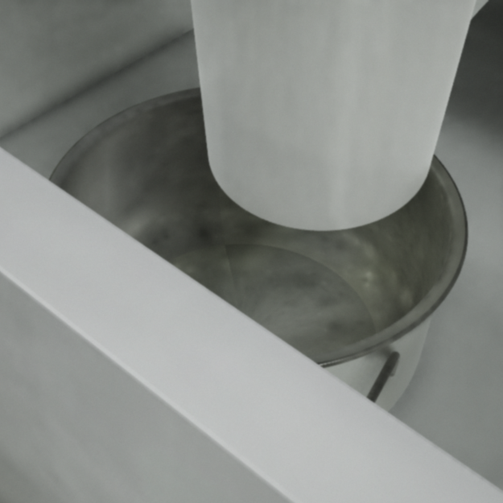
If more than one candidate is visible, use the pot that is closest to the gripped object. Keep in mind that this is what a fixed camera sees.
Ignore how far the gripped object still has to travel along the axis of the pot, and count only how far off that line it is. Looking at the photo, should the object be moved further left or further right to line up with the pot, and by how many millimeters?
Further left, 17.8 mm
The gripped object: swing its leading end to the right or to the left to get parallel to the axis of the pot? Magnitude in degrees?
left, 2°
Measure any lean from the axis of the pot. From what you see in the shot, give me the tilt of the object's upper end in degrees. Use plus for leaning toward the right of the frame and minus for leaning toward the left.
-2°
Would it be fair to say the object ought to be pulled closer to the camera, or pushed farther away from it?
pulled
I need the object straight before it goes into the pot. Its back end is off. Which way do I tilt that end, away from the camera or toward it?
Away from the camera.
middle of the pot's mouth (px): (251, 204)
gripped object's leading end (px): (318, 150)
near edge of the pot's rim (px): (233, 358)
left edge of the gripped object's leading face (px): (208, 145)
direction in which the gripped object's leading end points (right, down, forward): [0.05, 0.61, 0.79]
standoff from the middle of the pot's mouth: 5.1 mm
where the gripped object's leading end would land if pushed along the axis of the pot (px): (316, 163)
